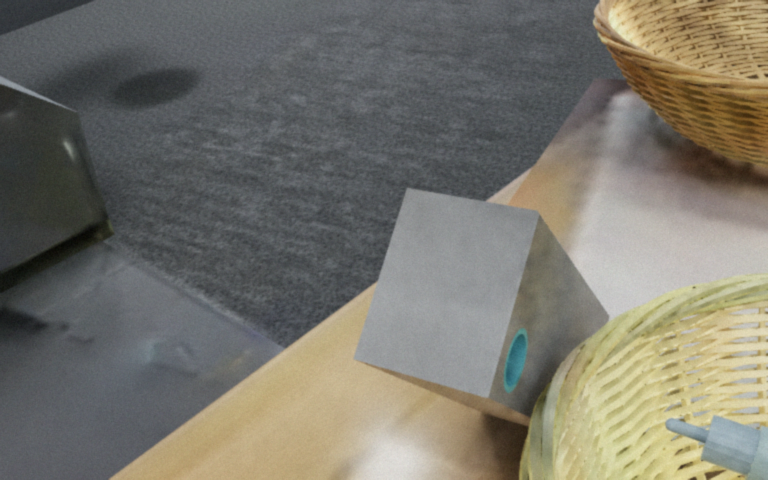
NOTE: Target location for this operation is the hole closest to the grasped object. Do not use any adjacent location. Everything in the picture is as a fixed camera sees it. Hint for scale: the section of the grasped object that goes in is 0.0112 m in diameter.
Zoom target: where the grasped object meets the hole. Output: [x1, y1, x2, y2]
[388, 100, 768, 480]
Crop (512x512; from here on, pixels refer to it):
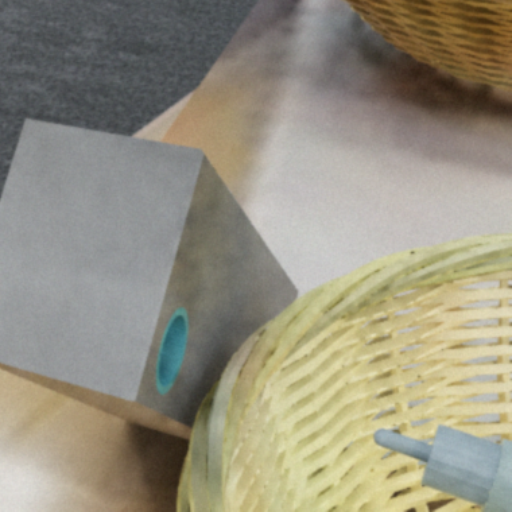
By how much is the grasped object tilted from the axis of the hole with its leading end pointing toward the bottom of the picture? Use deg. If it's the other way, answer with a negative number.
-4
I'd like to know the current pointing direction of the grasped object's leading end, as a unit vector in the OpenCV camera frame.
[-0.88, -0.27, 0.38]
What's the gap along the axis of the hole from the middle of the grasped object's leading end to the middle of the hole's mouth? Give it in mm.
34 mm
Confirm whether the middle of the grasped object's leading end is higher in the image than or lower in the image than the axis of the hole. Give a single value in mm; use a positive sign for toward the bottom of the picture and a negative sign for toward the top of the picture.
4
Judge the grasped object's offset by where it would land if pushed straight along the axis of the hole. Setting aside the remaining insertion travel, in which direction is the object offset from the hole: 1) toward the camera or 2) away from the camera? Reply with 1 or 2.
1
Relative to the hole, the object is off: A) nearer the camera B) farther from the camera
A
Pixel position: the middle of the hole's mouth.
(172,350)
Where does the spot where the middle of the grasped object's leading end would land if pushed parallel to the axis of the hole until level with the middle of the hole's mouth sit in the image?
(161,375)
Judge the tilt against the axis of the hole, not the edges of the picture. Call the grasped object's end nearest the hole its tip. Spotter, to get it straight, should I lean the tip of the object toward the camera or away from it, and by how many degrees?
Away from the camera, 5°
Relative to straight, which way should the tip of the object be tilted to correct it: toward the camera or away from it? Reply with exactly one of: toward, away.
away
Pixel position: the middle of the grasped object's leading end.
(373,434)
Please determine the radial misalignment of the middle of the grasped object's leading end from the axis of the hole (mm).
5 mm
